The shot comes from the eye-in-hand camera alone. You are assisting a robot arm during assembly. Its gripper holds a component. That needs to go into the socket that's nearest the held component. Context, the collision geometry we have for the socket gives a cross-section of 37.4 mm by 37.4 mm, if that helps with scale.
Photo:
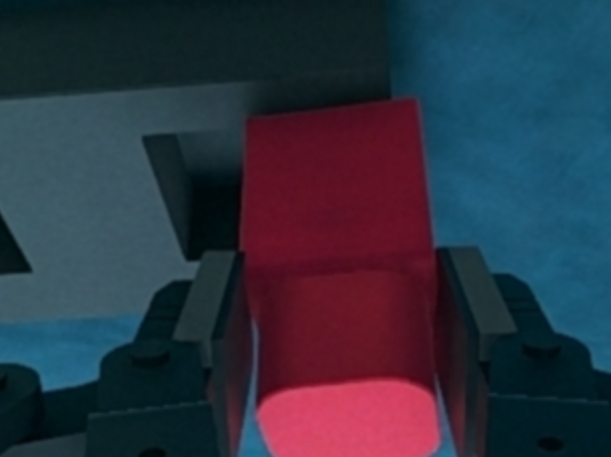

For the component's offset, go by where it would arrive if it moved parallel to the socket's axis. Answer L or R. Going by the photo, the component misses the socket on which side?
R

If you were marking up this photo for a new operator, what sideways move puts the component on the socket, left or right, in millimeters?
Left, 16.7 mm

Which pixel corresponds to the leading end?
[342, 167]

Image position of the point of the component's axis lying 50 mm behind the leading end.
[349, 387]

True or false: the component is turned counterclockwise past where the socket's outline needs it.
True

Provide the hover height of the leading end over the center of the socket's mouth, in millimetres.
0.3 mm

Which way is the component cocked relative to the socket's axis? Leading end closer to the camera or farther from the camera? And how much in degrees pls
farther, 0.6°

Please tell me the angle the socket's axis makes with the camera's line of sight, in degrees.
47.2°

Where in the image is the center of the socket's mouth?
[256, 197]

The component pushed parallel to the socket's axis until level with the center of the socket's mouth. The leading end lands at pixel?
[342, 166]

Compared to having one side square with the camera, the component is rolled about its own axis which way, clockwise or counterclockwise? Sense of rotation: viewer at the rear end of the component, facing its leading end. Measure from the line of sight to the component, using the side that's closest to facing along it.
counterclockwise

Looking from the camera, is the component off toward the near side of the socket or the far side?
Near side

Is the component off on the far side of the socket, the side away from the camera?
No

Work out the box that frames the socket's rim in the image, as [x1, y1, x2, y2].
[140, 120, 357, 262]

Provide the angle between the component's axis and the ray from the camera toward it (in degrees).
44.8°

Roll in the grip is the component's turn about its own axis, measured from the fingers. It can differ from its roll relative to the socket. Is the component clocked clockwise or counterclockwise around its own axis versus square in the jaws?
counterclockwise

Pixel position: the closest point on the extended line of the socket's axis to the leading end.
[256, 198]

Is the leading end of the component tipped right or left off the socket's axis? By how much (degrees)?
left, 0.4°

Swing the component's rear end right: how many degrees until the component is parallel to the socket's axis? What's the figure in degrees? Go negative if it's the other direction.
-0.4
